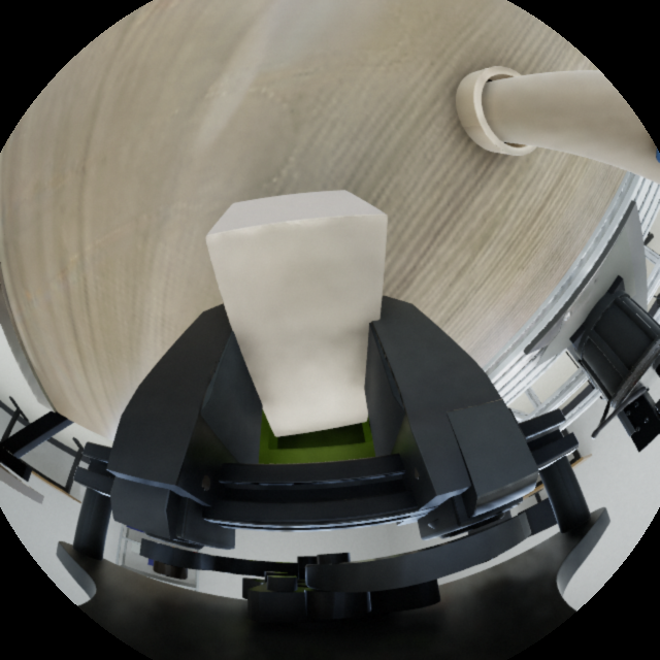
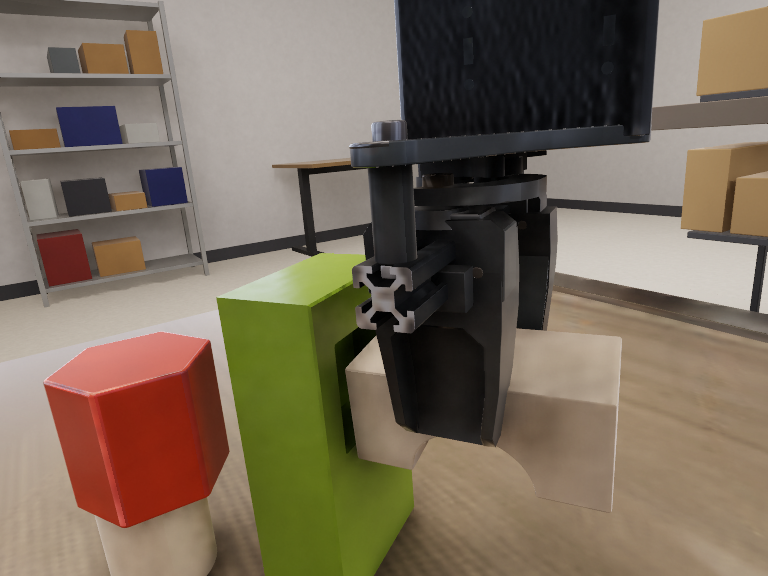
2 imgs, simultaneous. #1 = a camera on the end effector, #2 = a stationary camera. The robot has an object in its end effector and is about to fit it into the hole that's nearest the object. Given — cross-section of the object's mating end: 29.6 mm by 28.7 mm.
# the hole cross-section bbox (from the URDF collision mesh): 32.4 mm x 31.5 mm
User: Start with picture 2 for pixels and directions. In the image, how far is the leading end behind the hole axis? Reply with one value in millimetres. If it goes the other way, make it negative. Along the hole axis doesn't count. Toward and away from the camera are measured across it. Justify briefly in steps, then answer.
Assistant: Picture 2: leading end at x=374, y=384, hole at x=369, y=374
Picture 1: leading end at x=315, y=396, hole at x=317, y=405
Let g be the gap along the axis, d the offset away from picture 2's camera, and s the offset downward in picture 2
s ≈ 2.6 mm
In picture 2 it looks 1.7 mm out along the axis: 0.9 g + 0.44 d = 1.7
In picture 1 it looks -0.4 mm across the axis (right is positive): -0.84 d + 0.54 s = -0.4
Solving: g = 0.8 mm, d = 2.1 mm
Final answer: 2.1
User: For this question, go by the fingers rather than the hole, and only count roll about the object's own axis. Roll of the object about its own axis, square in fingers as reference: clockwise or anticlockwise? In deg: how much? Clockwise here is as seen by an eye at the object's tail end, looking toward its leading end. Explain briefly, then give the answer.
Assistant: Across its leading end, its midline runs from x=367, y=340 to x=380, y=426
Square in the fingers, that would run from x=370, y=337 to x=377, y=429
So it's rolled about 7° anticlockwise
Final answer: 7 degrees anticlockwise
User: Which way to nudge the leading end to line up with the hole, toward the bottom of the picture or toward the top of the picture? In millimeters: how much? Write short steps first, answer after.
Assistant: Leading end at x=374, y=384, hole at x=369, y=374
Gap along the axis ≈ 0.9 mm
Pushed straight in, it lands at x=371, y=384
Its miss has a component of 9.4 px toward the bottom of the picture
Scale that way ≈ 3.58 px/mm
Offset = 9.4 / 3.58 = 2.6 mm
Final answer: 2.6 mm up
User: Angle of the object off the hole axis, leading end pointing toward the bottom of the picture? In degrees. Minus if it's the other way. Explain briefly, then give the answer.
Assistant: Leading end at x=374, y=384
50 mm back along its center line: x=558, y=412
If it were straight, that would be at x=558, y=414
The difference has a component of 2.0 px toward the top of the picture
At about 4.21 px/mm, that's 2.0 / 4.21 = 0.5 mm
Its tail end leans asin(0.5 / 50) = 1° that way, so its leading end points toward the bottom of the picture
Final answer: 1
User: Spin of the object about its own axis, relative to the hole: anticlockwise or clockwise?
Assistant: Anticlockwise
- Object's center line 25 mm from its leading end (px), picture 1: x=307, y=343
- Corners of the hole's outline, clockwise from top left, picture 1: x=273, y=374, x=357, y=368, x=372, y=441, x=268, y=449
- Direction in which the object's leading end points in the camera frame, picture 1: [0.04, 0.77, 0.63]
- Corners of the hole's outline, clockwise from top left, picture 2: x=334, y=344, x=389, y=303, x=396, y=397, x=346, y=455
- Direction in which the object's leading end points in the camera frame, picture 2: [-0.90, -0.05, 0.43]
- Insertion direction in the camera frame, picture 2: [-0.90, -0.06, 0.44]
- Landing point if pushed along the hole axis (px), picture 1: x=315, y=398
